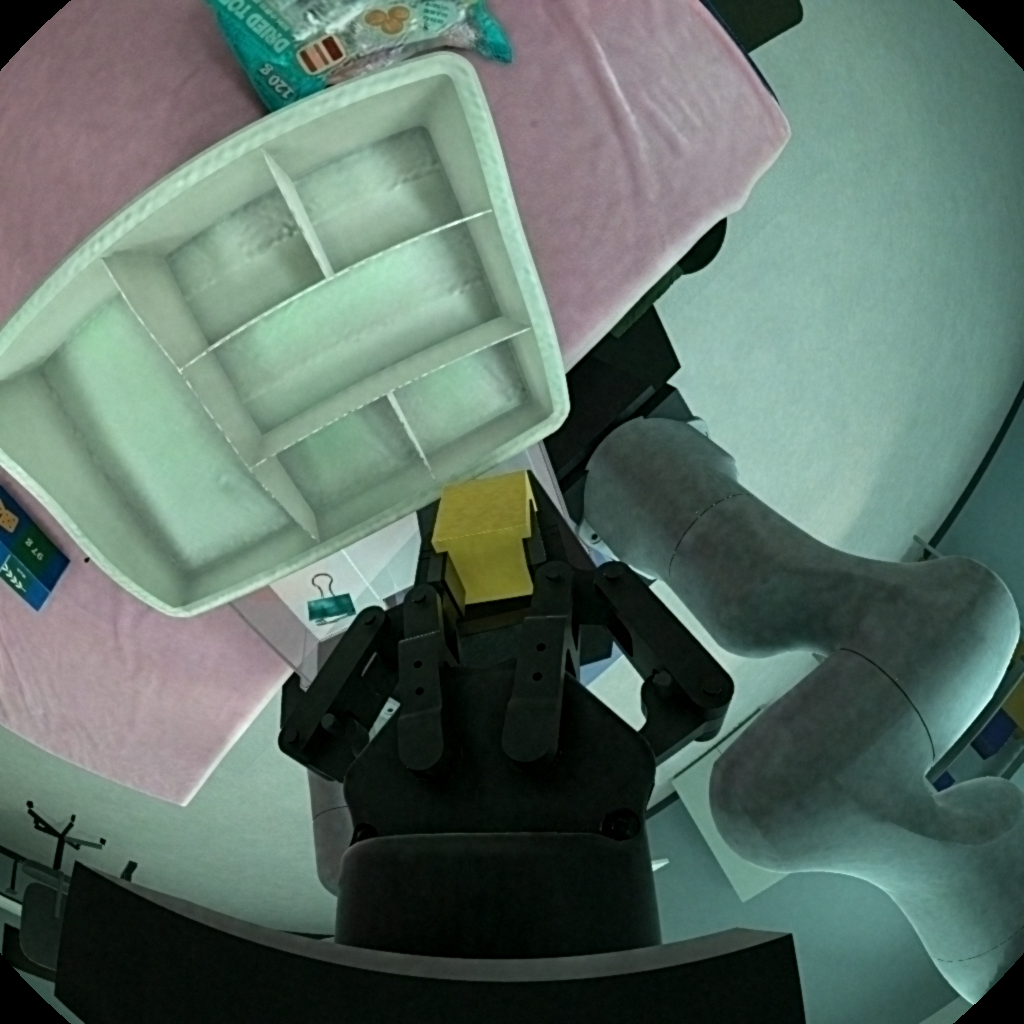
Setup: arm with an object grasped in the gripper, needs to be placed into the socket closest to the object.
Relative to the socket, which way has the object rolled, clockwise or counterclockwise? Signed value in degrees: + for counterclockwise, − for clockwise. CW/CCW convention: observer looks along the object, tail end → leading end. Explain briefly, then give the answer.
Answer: Across its leading end, its midline runs from (465, 574) to (545, 560)
Matched to the socket, that would run from (465, 582) to (543, 553)
So it's rolled about 17° clockwise
Answer: -17

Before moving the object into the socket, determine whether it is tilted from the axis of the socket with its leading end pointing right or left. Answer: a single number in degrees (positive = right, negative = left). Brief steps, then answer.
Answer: Leading end at (504, 567)
30 mm back along its center line: (484, 513)
If it were straight, that would be at (499, 507)
The difference has a component of 14.8 px left
At about 2.59 px/mm, that's 14.8 / 2.59 = 5.7 mm
Its tail end leans asin(5.7 / 30) = 11° that way, so its leading end points right
Answer: 11

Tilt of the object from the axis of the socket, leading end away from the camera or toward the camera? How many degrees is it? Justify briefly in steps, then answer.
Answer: If it were straight, the object would be seen about 51° from end-on
It's seen about 47° from end-on
Its tail end leans 51 - 47 = 4° toward the camera, so its leading end points away from the camera
Answer: away, 4°
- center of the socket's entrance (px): (489, 586)
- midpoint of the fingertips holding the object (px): (491, 534)
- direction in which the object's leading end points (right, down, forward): [0.24, 0.77, 0.59]
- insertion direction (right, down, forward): [0.06, 0.84, 0.53]
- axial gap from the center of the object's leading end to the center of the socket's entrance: 10.9 mm
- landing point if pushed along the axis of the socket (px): (506, 587)
